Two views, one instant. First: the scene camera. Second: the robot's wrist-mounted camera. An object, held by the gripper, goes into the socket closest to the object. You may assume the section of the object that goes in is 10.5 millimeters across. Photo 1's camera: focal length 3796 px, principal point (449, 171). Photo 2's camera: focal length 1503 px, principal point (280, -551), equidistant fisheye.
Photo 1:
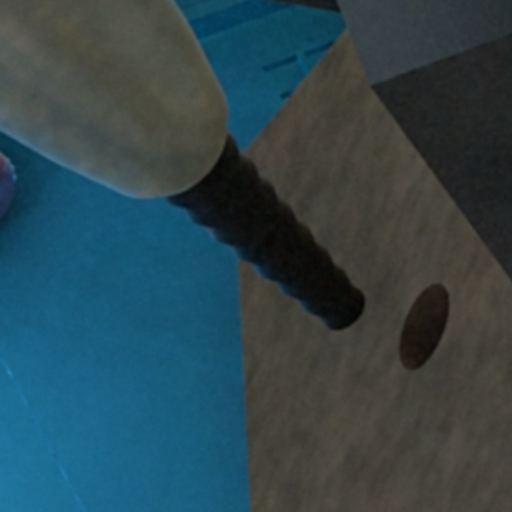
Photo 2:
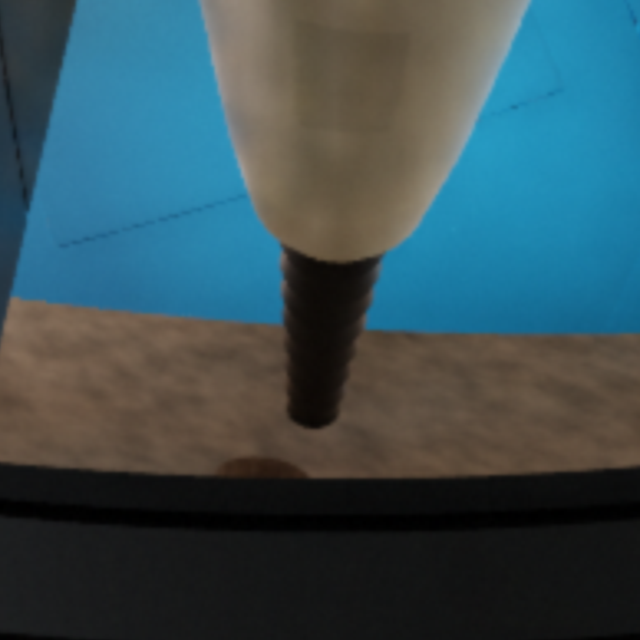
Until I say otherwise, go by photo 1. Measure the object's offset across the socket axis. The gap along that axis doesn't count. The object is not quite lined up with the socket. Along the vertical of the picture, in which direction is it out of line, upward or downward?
Downward

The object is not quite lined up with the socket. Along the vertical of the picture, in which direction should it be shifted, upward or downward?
Upward

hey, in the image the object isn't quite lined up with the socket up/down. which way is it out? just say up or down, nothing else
down

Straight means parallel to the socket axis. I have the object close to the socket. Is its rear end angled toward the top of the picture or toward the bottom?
Top

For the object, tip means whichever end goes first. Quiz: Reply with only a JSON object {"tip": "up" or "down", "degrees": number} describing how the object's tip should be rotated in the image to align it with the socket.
{"tip": "up", "degrees": 16}

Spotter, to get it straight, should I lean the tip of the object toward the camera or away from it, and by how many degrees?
Toward the camera, 22°

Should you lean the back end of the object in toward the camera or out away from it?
away

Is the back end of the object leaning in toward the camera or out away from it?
toward

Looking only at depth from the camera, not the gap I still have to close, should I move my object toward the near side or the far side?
Toward the near side.

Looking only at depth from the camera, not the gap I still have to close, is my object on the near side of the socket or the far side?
It's on the far side.
